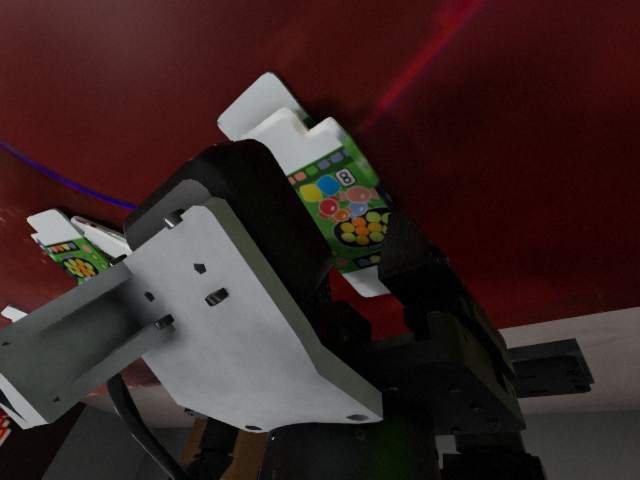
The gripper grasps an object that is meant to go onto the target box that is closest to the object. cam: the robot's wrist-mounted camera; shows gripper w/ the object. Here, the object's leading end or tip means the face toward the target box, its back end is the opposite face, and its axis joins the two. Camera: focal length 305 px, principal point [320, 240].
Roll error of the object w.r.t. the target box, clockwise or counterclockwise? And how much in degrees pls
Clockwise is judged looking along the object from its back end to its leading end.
Counterclockwise, 1°
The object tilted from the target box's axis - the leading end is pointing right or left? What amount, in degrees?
Right, 8°
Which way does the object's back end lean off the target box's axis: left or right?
Left
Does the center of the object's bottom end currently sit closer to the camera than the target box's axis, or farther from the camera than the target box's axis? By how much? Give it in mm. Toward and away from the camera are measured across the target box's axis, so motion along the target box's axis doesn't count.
Closer, 4 mm
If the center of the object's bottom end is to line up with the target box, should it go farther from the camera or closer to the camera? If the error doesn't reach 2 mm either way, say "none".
Farther
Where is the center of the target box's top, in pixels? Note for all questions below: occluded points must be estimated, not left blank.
[311, 193]
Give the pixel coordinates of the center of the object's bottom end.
[344, 217]
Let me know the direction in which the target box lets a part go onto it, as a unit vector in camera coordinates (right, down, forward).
[0.13, -0.71, 0.69]
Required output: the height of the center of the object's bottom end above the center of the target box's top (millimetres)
21 mm
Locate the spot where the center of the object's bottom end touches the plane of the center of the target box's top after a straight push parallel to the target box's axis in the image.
[347, 195]
